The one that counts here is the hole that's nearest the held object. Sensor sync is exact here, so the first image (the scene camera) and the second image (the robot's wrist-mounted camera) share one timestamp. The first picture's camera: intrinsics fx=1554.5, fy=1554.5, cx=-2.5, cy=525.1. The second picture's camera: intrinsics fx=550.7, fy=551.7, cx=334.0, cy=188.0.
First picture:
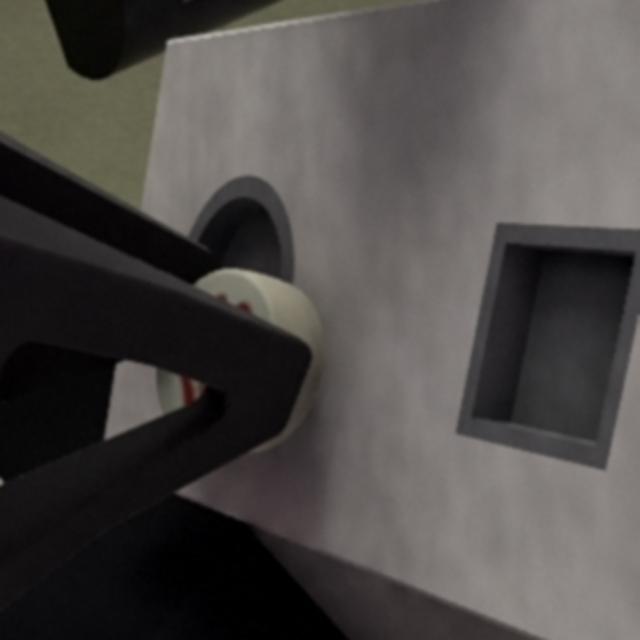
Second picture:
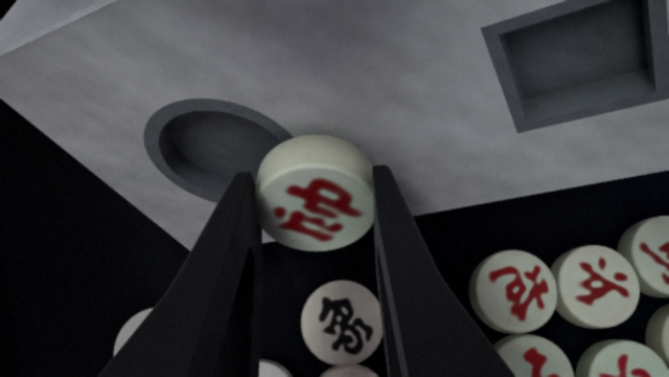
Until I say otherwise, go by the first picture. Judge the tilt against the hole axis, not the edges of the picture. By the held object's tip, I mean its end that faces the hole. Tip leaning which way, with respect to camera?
Away from the camera.

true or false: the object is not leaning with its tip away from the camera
false

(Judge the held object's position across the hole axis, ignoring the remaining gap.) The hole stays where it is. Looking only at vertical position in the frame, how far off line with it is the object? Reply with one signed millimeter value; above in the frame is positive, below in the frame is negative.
-10.8 mm

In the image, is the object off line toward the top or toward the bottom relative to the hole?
Toward the bottom

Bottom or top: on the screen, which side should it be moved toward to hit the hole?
top

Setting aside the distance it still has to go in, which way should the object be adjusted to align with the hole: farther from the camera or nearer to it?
Farther

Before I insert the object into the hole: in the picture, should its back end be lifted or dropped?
Dropped

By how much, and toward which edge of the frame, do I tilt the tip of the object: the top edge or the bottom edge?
5.1° toward the top edge
